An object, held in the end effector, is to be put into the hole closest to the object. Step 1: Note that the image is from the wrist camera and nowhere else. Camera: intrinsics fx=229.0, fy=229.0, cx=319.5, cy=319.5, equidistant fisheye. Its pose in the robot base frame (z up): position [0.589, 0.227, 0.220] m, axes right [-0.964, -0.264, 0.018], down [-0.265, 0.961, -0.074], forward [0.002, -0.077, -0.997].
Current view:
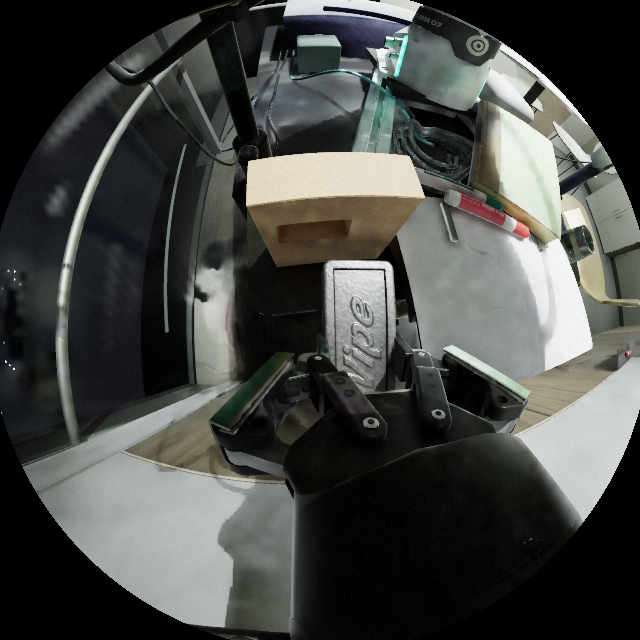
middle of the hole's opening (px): x=313, y=231
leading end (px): x=355, y=263
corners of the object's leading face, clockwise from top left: x=326, y=258, x=389, y=259, x=379, y=268, x=324, y=268
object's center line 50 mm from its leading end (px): x=357, y=329
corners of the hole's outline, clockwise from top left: x=273, y=226, x=353, y=219, x=347, y=237, x=279, y=243
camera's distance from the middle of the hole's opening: 16.5 cm
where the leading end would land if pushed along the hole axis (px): x=351, y=238
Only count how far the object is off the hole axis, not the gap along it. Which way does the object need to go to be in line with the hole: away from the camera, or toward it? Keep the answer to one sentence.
It needs to go toward the camera.
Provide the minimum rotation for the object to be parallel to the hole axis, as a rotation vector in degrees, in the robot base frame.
[2, 1, 5]
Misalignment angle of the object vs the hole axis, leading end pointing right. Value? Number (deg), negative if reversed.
5.2
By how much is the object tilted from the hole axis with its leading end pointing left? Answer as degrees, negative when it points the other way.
-5.2
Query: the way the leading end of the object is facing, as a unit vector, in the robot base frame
[0.28, -0.96, 0.03]
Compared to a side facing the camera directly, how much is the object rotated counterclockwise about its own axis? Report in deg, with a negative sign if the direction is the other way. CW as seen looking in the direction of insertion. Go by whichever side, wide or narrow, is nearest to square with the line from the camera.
-10.2
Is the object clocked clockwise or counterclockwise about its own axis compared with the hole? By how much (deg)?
counterclockwise, 1.0°
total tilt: 5.3°
